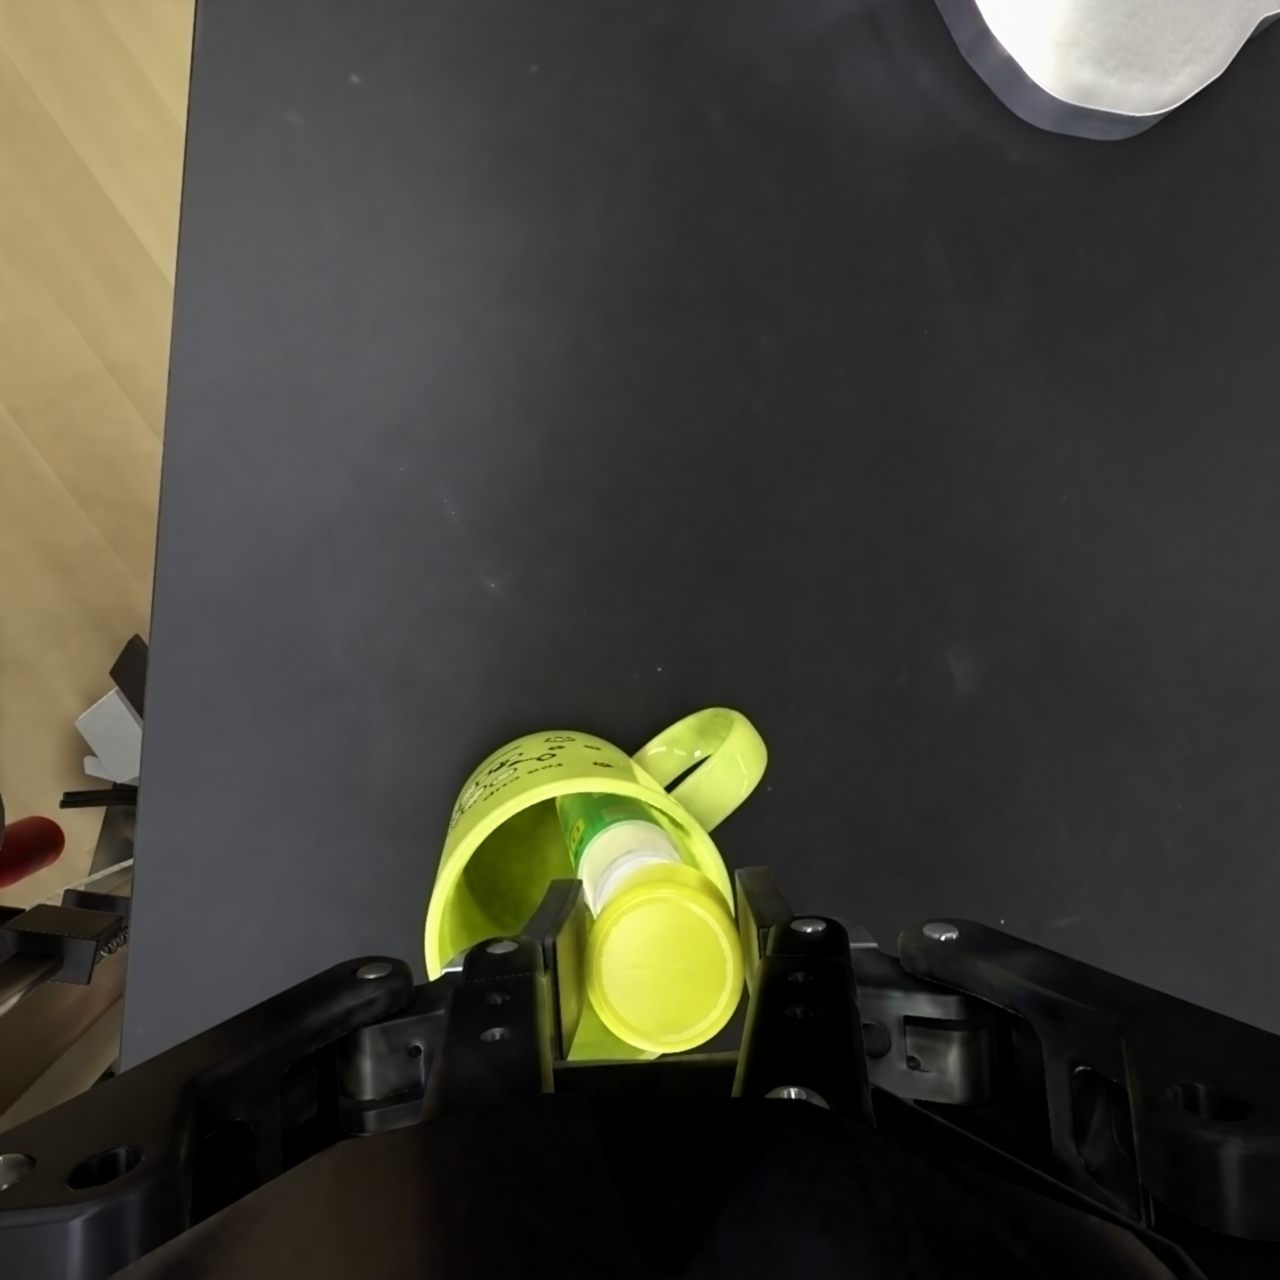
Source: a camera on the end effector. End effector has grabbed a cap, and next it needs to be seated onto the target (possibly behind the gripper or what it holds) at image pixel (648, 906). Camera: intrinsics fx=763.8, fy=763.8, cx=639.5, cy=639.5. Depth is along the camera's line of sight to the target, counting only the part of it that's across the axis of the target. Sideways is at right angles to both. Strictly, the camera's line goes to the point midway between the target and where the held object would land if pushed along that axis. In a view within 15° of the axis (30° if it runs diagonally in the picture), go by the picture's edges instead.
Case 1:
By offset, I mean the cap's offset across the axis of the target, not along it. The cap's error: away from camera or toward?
Toward the camera.
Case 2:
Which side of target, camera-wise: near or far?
Near.
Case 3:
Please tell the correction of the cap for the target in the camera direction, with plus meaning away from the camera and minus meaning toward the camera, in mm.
+2 mm
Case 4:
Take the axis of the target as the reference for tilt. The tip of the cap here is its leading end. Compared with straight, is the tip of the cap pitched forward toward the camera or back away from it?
The tip is pitched back away from the camera.
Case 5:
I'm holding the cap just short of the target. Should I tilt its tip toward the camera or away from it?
Toward the camera.
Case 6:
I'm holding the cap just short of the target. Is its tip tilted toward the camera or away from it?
Away from the camera.
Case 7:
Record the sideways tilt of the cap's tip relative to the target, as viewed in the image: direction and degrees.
Right, 7°
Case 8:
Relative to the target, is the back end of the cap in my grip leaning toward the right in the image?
No
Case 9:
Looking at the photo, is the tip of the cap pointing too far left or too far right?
It's pointing too far right.
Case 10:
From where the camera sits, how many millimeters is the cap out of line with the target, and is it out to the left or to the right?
1 mm, to the right
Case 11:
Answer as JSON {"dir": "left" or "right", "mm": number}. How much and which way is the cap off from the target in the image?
{"dir": "right", "mm": 1}
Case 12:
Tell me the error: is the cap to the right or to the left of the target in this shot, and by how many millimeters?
To the right, 1 millimeter
